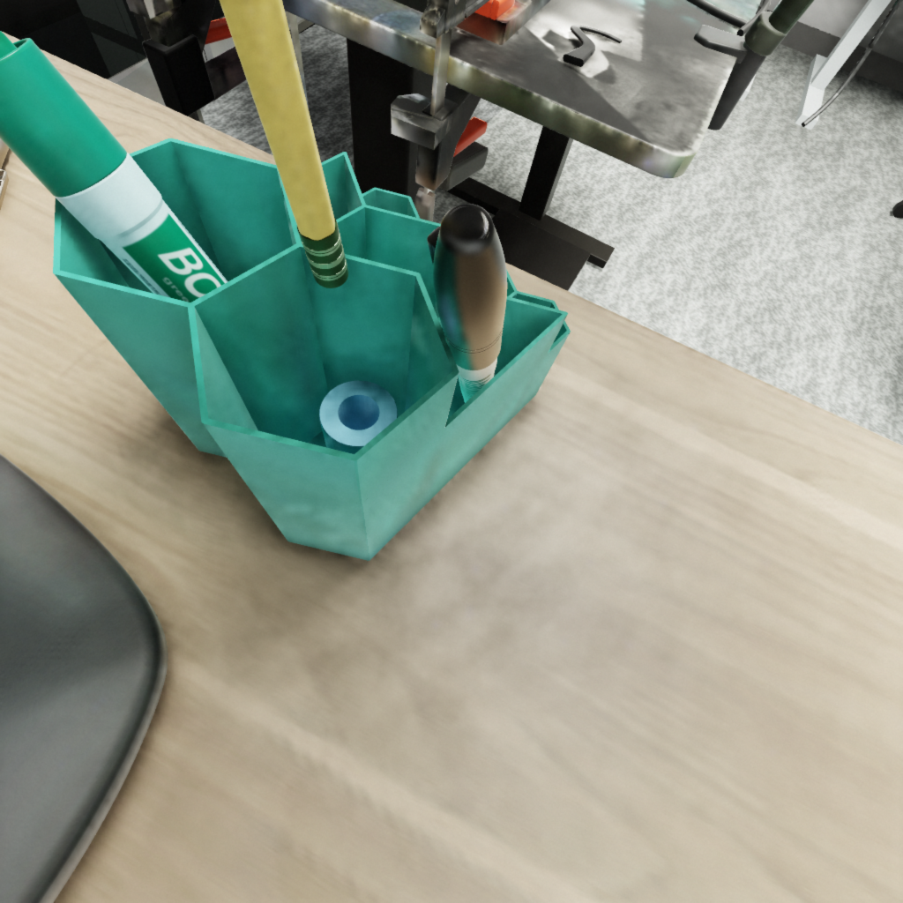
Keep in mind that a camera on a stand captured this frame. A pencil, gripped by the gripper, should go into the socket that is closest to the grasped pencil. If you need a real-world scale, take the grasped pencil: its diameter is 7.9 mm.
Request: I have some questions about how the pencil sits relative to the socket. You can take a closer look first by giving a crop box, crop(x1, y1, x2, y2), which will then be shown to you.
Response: crop(120, 100, 510, 490)
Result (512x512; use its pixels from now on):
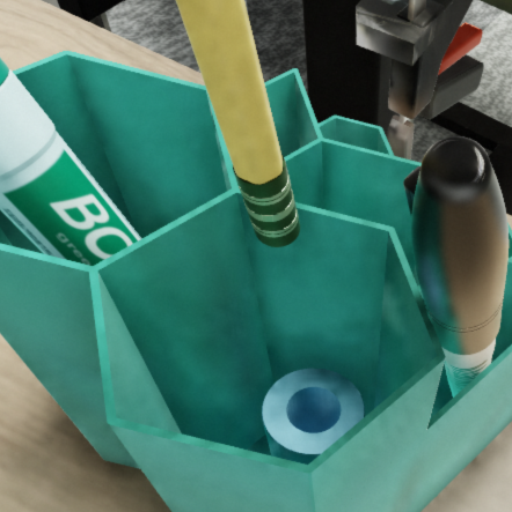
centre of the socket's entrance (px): (313, 409)
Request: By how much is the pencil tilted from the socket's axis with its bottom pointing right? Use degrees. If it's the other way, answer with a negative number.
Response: 6
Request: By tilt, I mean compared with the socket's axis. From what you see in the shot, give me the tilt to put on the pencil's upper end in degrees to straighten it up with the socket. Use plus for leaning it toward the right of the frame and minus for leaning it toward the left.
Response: 6°
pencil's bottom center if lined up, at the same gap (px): (299, 261)
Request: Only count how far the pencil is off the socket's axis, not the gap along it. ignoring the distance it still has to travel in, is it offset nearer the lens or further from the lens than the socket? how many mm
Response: further from the lens, 7.4 mm
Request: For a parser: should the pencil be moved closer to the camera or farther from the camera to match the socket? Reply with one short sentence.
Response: It should be moved closer to the camera.
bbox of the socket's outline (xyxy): [286, 386, 341, 433]
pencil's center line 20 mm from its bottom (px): (250, 135)
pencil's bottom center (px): (278, 229)
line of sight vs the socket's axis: 31 degrees
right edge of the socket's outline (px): (341, 407)
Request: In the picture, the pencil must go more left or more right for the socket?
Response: More right
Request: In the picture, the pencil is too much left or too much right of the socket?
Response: Too much left
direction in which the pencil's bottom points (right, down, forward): [-0.06, 0.29, 0.95]
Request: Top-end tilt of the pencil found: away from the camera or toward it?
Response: The top end is tilted 8° toward the camera.
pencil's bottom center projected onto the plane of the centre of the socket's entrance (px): (298, 385)
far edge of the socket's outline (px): (311, 386)
